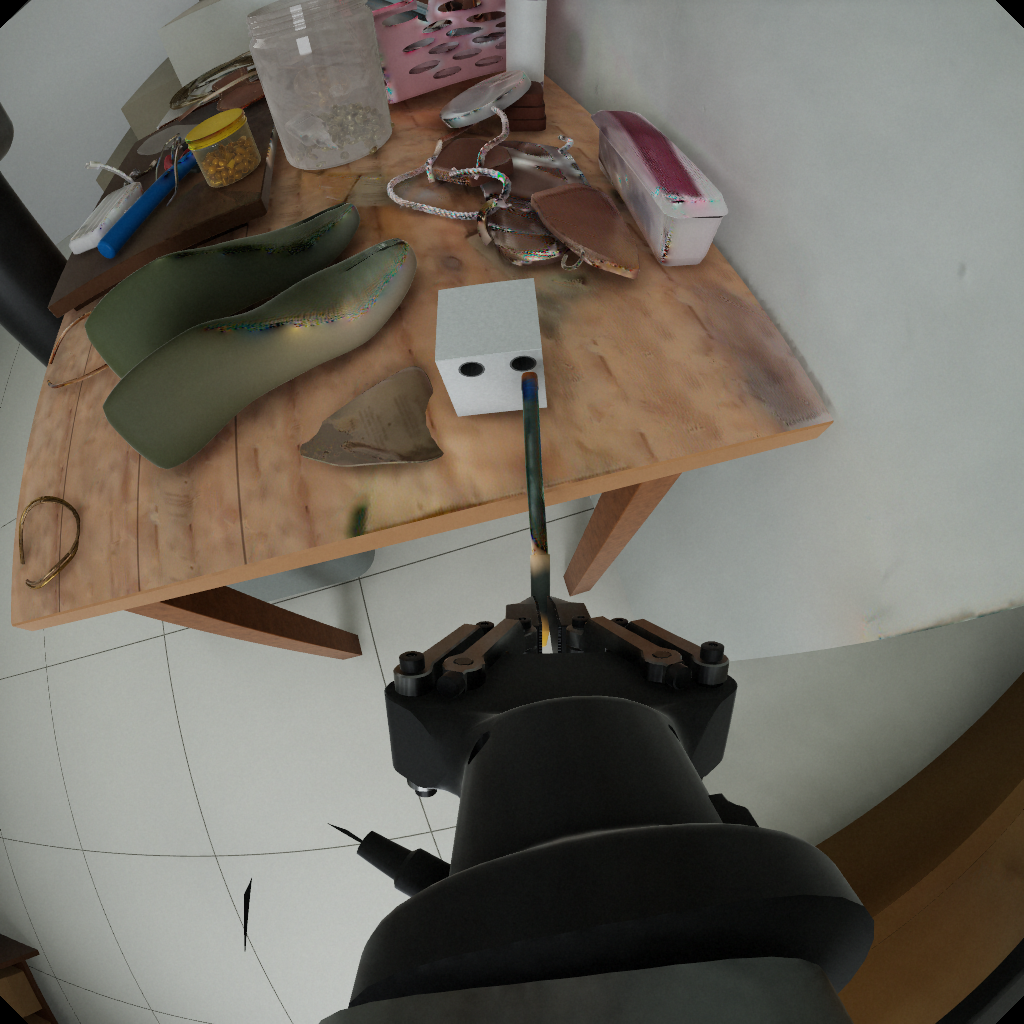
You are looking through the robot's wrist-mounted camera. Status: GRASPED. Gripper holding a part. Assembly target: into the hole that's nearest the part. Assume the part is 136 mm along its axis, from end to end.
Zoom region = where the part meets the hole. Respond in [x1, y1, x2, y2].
[480, 330, 580, 430]
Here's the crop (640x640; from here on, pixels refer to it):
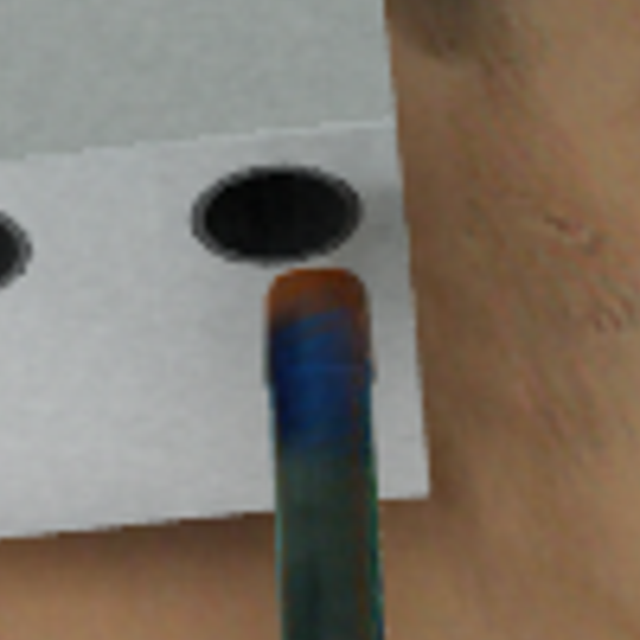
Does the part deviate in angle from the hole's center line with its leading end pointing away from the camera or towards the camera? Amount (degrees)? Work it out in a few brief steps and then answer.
Leading end at (315, 275)
20 mm back along its center line: (328, 514)
If it were straight, that would be at (333, 486)
The difference has a component of 35.7 px away from the camera
At about 6.85 px/mm, that's 35.7 / 6.85 = 5.2 mm
Its rear end leans asin(5.2 / 20) = 15° that way, so its leading end points towards the camera
Answer: Towards, 15°
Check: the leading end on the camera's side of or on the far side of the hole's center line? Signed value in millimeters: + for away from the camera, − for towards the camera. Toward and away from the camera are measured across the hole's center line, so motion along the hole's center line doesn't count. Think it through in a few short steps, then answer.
Leading end at (315, 275), hole at (276, 216)
Gap along the axis ≈ 7.6 mm
Pushed straight in, it lands at (309, 200)
Its miss has a component of 12.9 px towards the camera
Scale that way ≈ 7.42 px/mm
Offset = 12.9 / 7.42 = 1.7 mm
Answer: -1.7
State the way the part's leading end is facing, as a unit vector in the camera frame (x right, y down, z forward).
[-0.04, -1.00, 0.08]
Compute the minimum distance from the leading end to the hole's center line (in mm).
3.3 mm
